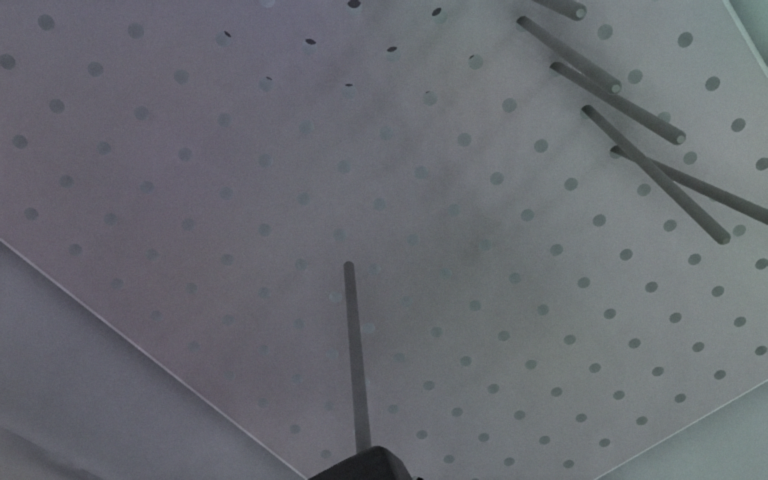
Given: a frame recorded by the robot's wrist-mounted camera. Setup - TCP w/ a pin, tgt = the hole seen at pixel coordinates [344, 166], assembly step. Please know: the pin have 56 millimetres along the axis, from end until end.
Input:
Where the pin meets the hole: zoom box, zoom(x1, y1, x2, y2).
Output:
zoom(190, 90, 490, 390)
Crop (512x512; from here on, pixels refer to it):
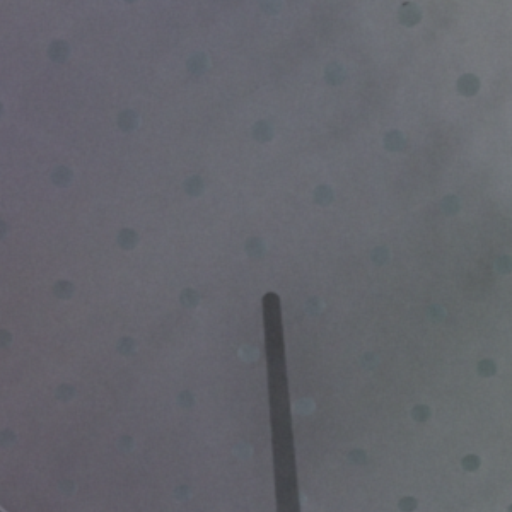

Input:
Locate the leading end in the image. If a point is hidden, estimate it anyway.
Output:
(270, 297)

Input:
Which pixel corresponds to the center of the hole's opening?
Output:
(263, 131)

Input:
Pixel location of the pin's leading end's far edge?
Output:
(270, 305)

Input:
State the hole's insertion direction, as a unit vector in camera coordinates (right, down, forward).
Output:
[-0.05, -0.45, 0.89]

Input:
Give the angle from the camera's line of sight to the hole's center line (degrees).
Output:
21°

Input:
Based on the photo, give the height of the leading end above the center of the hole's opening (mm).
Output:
20.6 mm

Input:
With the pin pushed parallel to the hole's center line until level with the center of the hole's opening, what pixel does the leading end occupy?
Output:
(270, 205)

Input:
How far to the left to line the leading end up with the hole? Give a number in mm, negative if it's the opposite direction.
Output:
0.8

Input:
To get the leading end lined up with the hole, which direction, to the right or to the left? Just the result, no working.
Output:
Left

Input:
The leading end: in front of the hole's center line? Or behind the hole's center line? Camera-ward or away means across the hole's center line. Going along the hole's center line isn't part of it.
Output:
Behind
